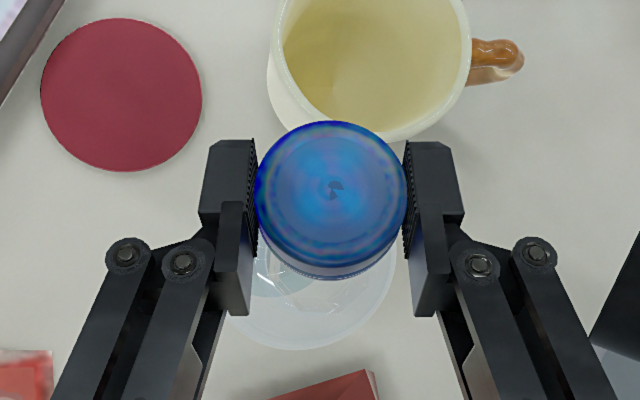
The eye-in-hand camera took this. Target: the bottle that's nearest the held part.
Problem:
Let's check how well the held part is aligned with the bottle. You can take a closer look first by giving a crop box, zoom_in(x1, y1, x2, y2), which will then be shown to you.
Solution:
zoom_in(130, 30, 480, 380)
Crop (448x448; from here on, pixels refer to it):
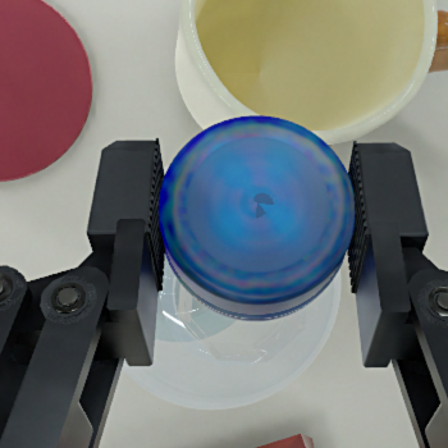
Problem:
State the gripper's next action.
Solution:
Tilt the held part's back end 8.6° right and 16.4° down in the image, pivoting on its leading end. Shift the held part 0.15 cm right and 1.33 cm down in the image. Then slide it straight on.
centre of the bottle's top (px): (247, 299)
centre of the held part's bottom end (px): (254, 232)
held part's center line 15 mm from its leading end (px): (257, 206)
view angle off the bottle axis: 11.9°
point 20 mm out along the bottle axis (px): (268, 312)
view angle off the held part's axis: 15.8°
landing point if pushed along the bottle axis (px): (240, 232)
